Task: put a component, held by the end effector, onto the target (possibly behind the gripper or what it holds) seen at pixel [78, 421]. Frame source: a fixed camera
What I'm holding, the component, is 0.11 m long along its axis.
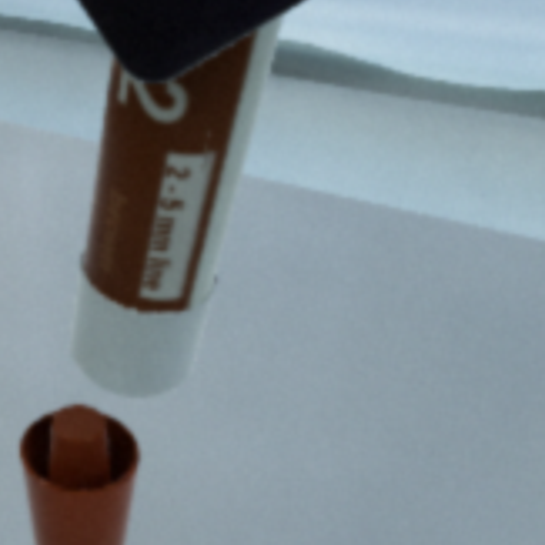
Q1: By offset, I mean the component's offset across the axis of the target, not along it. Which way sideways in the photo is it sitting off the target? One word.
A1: right
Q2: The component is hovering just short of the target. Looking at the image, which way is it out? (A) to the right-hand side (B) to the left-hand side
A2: A
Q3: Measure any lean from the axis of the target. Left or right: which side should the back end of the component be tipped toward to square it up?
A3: Left
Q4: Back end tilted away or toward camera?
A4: toward
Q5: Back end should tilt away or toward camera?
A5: away
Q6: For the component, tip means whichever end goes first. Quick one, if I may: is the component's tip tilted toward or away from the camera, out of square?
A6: Away
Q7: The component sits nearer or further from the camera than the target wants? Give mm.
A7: Nearer, 2.6 mm.
